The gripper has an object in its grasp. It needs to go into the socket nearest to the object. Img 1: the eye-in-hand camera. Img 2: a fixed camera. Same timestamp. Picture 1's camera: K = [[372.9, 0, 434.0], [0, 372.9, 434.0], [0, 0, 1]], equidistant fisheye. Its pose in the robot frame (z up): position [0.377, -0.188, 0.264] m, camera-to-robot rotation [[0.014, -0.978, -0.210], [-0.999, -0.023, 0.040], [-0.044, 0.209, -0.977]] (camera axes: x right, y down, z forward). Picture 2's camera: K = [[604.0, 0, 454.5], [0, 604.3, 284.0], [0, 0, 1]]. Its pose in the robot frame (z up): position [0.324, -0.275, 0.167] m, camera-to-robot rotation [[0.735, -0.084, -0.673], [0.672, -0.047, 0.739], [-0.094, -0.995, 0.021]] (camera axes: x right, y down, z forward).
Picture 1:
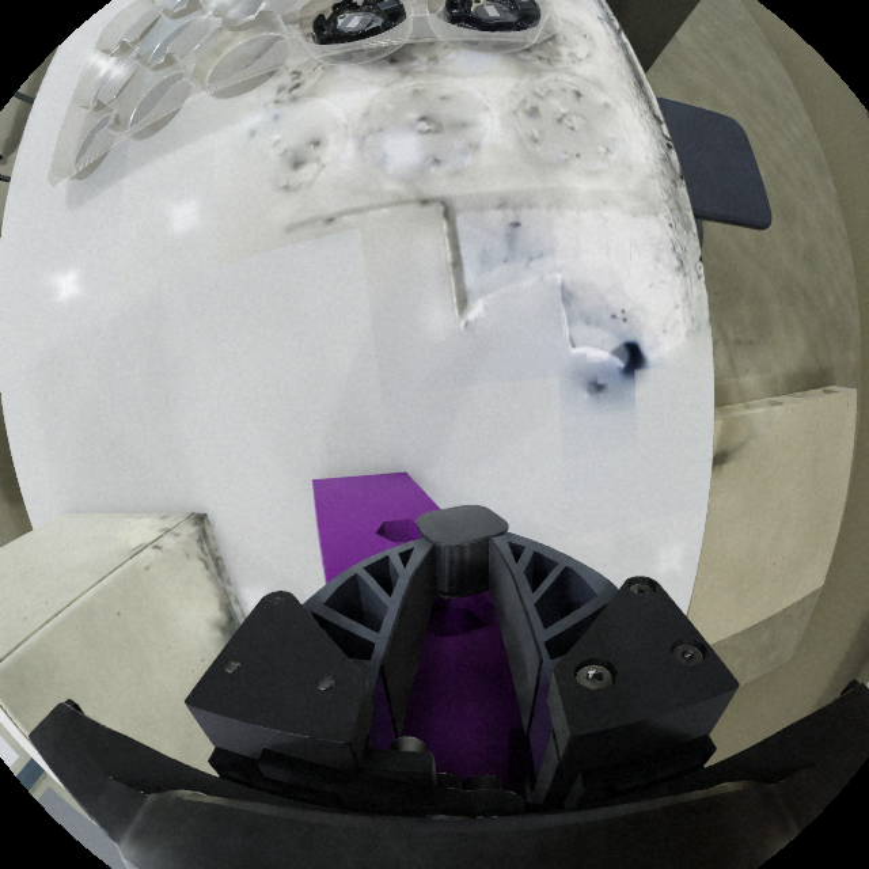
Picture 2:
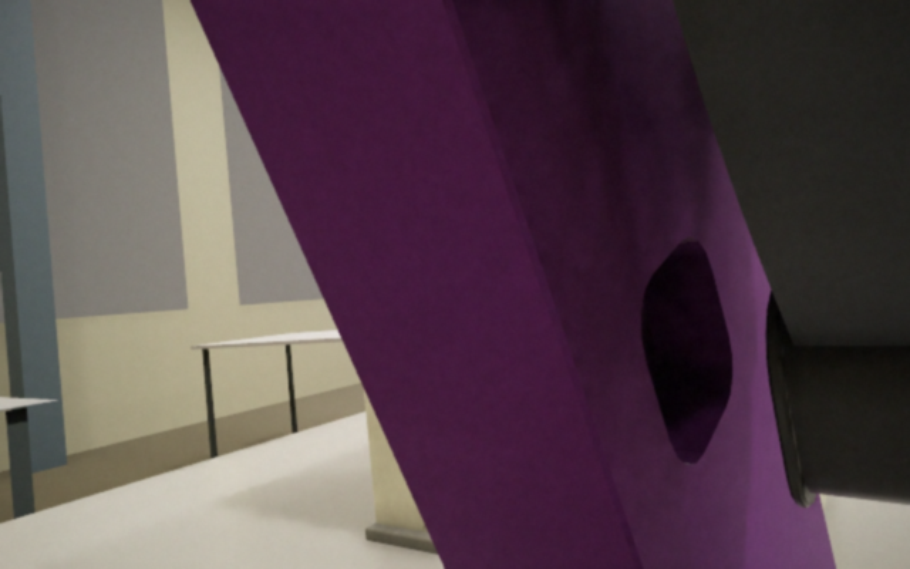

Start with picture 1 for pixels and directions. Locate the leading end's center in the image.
(462, 576)

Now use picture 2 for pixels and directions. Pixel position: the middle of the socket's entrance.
(692, 346)

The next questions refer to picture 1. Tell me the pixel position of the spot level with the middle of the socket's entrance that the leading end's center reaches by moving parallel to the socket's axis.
(461, 603)

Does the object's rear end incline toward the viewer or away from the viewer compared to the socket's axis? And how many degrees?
Away, 1 degree

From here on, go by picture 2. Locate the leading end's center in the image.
(785, 370)

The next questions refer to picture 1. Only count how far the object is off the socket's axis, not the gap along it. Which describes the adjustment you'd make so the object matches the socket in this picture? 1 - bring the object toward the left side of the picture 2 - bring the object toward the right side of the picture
1

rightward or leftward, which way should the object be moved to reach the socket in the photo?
leftward

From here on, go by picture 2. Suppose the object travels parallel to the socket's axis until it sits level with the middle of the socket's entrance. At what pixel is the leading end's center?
(686, 369)

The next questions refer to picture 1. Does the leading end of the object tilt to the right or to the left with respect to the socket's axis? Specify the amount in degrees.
Right, 4 degrees

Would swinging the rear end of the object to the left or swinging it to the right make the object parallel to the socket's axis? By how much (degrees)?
Right, 4 degrees

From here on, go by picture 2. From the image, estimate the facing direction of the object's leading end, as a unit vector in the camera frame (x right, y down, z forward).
[-0.78, 0.07, 0.62]

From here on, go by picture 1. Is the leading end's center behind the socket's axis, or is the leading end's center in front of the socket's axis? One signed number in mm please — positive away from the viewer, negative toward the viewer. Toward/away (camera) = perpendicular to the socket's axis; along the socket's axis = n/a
3

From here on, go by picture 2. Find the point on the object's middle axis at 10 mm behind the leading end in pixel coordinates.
(884, 371)

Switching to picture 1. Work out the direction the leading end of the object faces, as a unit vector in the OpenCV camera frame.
[0.06, 0.98, 0.19]

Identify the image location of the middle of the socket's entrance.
(452, 607)
